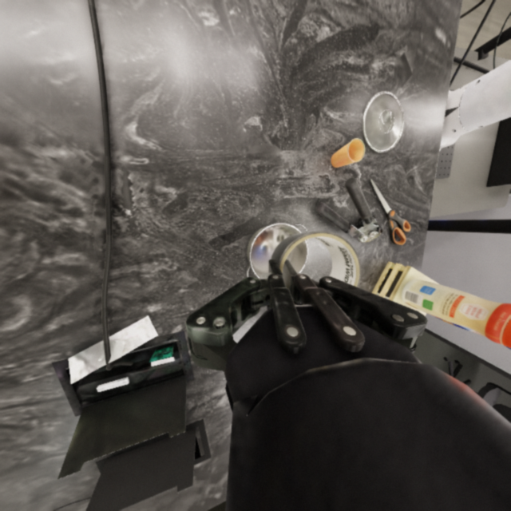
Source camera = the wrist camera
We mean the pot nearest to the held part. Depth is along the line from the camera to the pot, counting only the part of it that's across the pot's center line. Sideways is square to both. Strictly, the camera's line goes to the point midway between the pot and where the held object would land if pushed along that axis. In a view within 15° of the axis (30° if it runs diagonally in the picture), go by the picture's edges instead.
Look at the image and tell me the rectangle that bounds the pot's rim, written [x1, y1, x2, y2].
[251, 224, 307, 284]

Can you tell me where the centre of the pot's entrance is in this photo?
(280, 255)

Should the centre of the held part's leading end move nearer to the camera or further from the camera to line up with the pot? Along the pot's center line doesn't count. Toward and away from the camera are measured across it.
further

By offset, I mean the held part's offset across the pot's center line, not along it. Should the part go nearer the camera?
No

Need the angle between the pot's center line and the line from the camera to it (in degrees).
27

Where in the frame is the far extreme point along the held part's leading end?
(332, 280)

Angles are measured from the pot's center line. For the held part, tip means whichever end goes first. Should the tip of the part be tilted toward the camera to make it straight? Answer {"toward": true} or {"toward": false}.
{"toward": true}

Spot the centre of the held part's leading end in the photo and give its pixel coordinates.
(303, 266)

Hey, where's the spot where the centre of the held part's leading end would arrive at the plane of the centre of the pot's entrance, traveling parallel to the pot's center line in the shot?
(274, 252)

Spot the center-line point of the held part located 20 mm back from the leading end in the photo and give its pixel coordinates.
(308, 269)

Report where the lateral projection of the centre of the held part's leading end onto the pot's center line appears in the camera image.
(311, 269)

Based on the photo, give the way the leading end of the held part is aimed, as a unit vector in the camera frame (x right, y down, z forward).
[-0.04, -0.11, 0.99]

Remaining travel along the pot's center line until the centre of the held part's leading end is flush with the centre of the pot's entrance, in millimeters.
Can't tell exactly at this size: probably 92 to 125 mm. A closer look would settle it.
